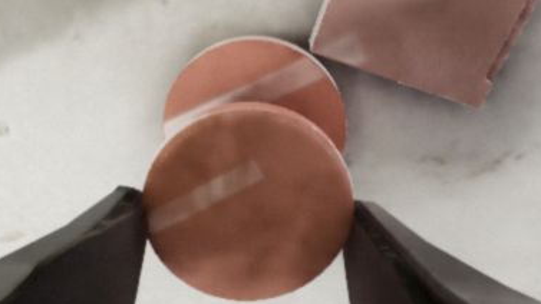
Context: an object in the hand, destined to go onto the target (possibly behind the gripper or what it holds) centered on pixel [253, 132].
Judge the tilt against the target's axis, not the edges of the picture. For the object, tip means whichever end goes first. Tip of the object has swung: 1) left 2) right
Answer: 1

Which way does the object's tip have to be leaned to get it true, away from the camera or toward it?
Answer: Toward

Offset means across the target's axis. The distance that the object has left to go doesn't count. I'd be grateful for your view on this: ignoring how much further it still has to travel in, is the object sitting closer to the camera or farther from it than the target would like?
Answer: farther
